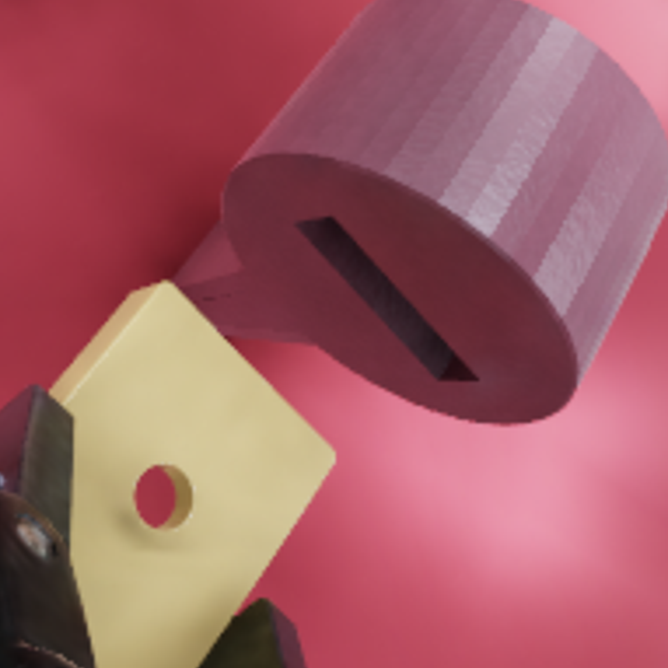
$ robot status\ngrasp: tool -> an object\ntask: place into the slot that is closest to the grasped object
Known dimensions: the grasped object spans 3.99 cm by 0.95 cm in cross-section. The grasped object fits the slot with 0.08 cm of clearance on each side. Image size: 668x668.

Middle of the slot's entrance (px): (388, 304)
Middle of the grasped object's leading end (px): (239, 373)
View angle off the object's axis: 64°
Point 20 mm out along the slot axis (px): (325, 396)
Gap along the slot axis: 28.0 mm
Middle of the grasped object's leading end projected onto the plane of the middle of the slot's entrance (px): (336, 240)
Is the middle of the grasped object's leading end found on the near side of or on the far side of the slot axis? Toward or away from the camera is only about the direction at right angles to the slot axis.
Near side
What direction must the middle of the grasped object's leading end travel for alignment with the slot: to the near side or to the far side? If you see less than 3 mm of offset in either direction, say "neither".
Far side
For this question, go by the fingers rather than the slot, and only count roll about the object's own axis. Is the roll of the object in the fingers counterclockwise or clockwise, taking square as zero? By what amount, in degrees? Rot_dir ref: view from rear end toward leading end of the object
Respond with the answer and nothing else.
Clockwise, 1°
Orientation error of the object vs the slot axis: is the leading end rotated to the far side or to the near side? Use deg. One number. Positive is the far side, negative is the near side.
7
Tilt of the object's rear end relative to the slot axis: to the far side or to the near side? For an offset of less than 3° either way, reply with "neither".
Near side
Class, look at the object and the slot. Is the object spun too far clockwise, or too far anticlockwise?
anticlockwise
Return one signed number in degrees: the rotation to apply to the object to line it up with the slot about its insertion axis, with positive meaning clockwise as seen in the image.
3
